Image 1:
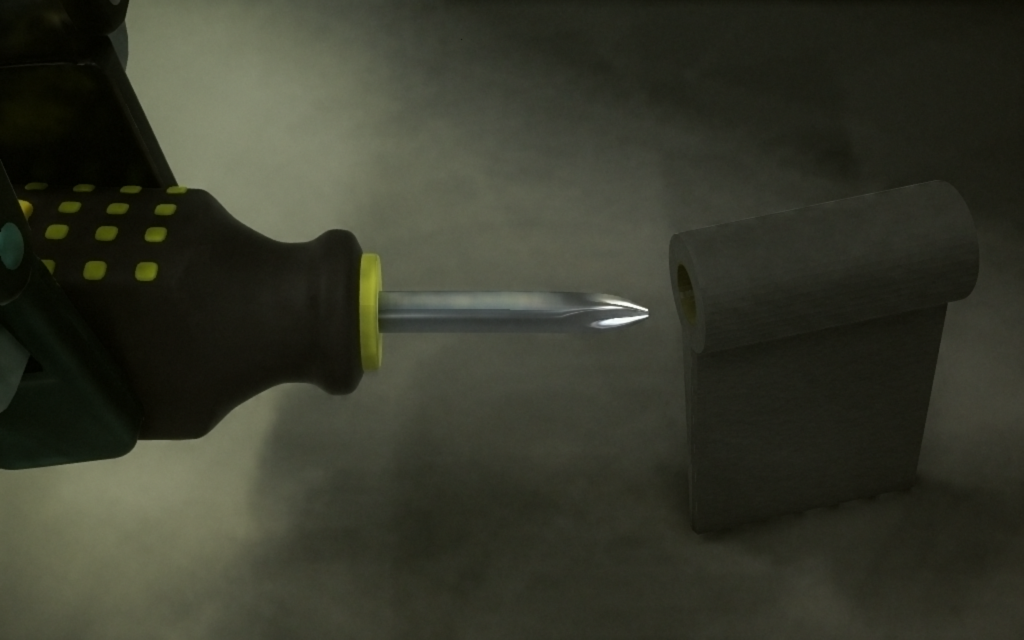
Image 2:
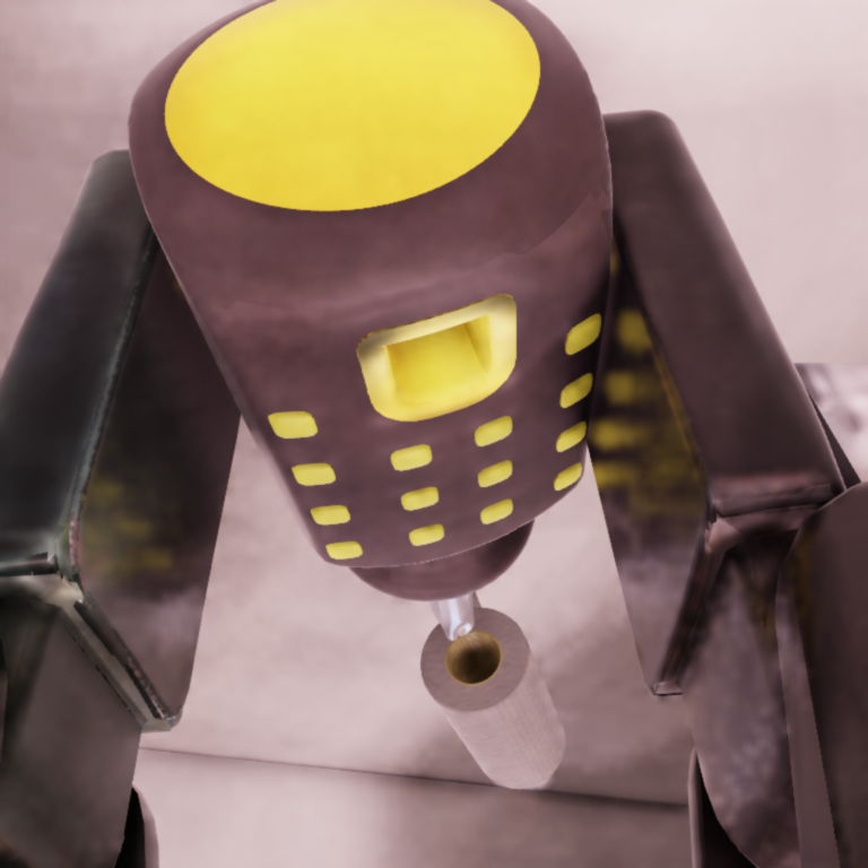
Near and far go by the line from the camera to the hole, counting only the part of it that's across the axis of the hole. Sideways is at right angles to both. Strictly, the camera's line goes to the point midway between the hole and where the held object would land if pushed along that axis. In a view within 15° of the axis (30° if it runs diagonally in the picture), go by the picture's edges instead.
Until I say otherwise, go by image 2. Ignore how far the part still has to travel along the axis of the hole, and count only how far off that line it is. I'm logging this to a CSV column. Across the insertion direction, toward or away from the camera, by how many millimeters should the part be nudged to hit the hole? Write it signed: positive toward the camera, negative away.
1.7
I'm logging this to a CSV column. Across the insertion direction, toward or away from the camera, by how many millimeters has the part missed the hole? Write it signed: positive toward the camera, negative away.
-1.7
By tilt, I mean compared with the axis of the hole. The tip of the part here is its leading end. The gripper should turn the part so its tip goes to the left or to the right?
So the tip goes to the right.
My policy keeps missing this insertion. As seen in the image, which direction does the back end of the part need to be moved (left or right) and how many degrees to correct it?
Left, 6 degrees
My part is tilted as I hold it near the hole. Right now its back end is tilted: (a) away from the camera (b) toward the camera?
b
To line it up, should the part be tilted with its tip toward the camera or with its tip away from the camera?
Tilt it 10° with its tip toward the camera.
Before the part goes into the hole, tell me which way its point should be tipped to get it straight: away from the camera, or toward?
Toward
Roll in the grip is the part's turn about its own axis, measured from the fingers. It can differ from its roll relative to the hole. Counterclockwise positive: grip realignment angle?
-24°
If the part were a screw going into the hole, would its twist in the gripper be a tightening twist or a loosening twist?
It would be a loosening twist of 24 degrees.
